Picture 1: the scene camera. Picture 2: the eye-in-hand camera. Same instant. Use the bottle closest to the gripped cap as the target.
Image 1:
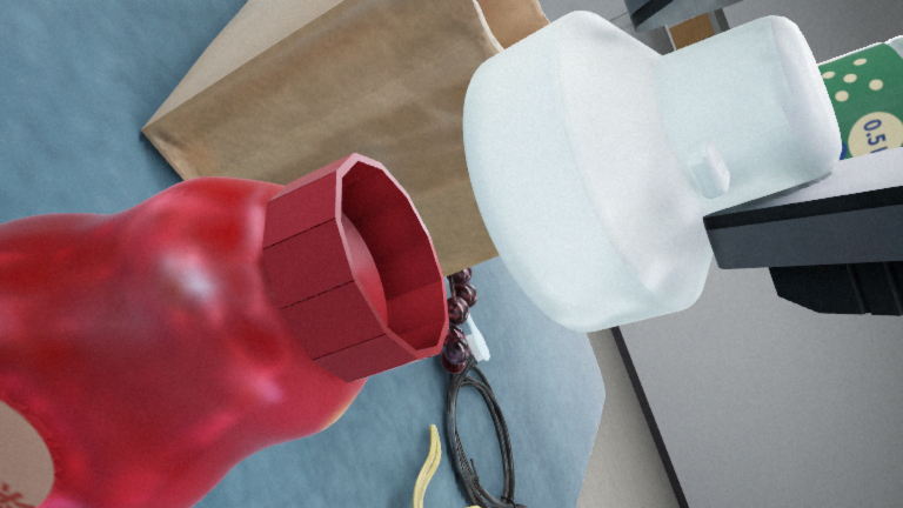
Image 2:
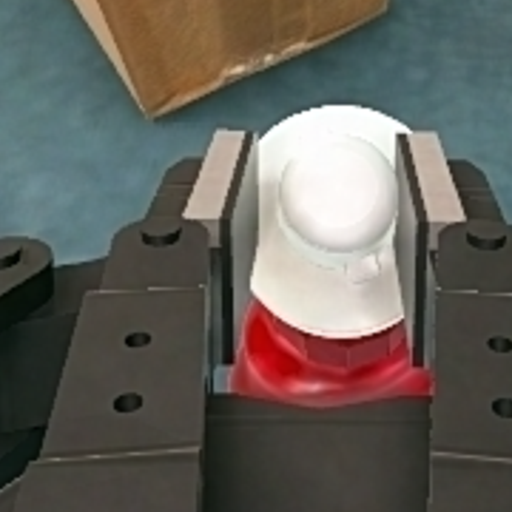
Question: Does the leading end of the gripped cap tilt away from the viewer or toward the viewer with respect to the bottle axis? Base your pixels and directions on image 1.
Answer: Away
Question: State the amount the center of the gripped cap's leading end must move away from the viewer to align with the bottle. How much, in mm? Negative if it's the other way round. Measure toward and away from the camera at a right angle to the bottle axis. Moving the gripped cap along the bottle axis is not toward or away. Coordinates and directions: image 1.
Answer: 4.0
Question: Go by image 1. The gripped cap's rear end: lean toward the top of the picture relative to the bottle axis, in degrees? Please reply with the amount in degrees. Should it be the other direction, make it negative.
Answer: 0
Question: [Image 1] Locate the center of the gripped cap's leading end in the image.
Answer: (551, 192)
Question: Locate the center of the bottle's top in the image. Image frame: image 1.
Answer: (398, 253)
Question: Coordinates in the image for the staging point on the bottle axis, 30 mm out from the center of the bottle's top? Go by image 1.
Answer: (568, 186)
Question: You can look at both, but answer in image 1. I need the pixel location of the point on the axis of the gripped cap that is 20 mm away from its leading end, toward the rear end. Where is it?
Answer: (683, 139)
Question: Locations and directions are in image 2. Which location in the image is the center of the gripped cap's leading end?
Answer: (341, 227)
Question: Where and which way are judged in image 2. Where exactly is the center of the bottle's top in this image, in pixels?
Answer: (343, 267)
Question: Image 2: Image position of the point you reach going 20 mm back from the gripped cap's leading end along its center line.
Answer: (339, 207)
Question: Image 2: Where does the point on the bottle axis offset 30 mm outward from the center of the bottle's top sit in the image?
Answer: (341, 204)
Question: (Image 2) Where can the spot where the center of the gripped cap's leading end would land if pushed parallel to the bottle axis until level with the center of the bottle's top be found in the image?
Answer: (342, 284)
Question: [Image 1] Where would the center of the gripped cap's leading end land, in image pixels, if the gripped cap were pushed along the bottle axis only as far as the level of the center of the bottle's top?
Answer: (389, 256)
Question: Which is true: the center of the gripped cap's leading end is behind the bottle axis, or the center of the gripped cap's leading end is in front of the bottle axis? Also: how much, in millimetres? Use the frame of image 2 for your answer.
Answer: In front, 4.0 mm
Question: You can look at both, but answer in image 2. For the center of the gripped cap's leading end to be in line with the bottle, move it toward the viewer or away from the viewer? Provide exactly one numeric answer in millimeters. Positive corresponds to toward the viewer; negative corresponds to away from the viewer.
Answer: -4.0
